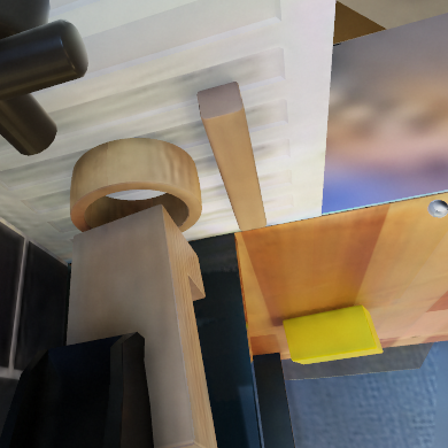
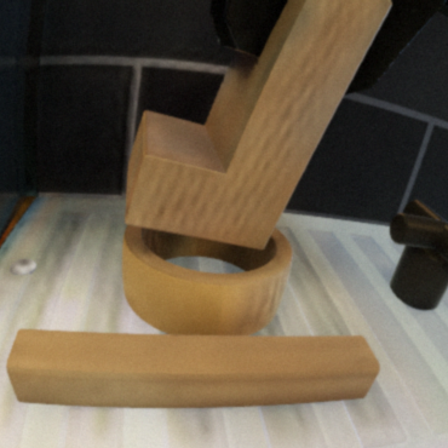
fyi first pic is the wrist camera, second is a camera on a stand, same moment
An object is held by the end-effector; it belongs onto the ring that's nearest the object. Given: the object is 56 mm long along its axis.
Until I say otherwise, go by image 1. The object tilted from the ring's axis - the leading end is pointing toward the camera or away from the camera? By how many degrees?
12° away
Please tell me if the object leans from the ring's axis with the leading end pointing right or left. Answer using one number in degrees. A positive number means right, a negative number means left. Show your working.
Leading end at x=138, y=245
30 mm back along its center line: x=146, y=343
If it were straight, that would be at x=143, y=351
The difference has a component of 2.9 px right
At about 3.88 px/mm, that's 2.9 / 3.88 = 0.7 mm
Its back end leans asin(0.7 / 30) = 1° that way, so its leading end points left
Final answer: -1
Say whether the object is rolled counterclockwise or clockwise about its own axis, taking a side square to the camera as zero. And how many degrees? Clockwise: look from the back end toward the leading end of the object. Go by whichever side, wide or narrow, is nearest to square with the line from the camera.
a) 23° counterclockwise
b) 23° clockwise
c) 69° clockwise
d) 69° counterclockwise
a
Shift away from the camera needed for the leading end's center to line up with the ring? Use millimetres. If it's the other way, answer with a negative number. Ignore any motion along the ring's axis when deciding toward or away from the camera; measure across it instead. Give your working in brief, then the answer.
Image 1: leading end at x=138, y=245, ring at x=136, y=216
Image 2: leading end at x=189, y=204, ring at x=209, y=237
Let g be the gap along the axis, d the offset away from image 1's camera, and s the offset to the right in image 1
s ≈ 0.1 mm
In image 1 it looks 9.0 mm out along the axis: 0.89 g + 0.46 d = 9.0
In image 2 it looks -5.6 mm across the axis (right is positive): -0.99 d - 0.16 s = -5.6
Solving: g = 7.2 mm, d = 5.6 mm
Final answer: -5.6
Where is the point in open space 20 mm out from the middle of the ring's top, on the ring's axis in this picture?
x=139, y=280
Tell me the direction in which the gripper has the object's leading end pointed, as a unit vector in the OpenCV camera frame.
[-0.09, -0.69, 0.72]
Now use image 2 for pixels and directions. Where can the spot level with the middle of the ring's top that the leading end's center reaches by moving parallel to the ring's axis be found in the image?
x=186, y=232
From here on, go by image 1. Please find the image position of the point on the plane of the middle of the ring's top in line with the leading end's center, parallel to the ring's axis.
x=137, y=224
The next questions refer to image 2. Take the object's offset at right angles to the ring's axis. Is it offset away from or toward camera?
Away
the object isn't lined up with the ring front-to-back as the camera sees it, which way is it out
back, away from the camera
